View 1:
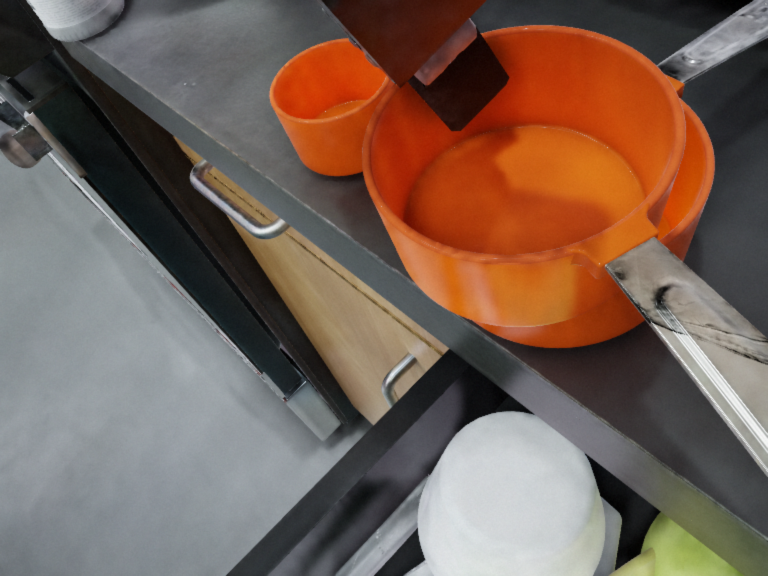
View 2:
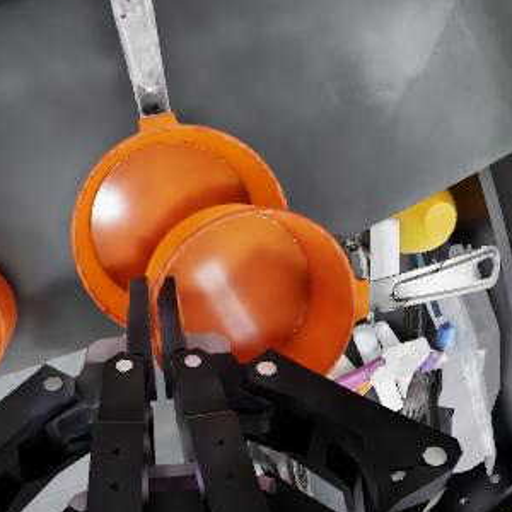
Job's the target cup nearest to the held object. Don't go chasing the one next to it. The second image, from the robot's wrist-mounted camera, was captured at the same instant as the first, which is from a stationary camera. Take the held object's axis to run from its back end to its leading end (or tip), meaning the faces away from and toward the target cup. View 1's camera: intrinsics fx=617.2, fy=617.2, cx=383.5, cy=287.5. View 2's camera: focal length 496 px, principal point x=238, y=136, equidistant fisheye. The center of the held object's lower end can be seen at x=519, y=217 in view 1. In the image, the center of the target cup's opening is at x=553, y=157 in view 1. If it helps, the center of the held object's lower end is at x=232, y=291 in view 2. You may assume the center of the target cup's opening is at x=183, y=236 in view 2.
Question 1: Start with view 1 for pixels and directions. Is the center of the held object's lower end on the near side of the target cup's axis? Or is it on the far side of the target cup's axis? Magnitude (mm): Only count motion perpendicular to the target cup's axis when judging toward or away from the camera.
Near side, 26.6 mm

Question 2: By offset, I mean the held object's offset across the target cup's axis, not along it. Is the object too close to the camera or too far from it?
Too close

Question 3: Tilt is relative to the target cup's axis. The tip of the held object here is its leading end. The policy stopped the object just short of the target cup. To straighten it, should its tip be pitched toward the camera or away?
Its tip should be pitched toward the camera.
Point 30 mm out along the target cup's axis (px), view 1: x=553, y=76
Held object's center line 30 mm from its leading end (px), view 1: x=514, y=142
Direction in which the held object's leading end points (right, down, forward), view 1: [0.23, 0.50, 0.84]
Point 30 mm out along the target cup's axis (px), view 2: x=194, y=248
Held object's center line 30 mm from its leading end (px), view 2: x=256, y=314
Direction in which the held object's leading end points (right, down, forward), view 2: [-0.28, 0.04, 0.96]
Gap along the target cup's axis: 4.7 mm
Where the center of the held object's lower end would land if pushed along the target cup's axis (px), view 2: x=229, y=288
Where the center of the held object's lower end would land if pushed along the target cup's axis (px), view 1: x=520, y=227
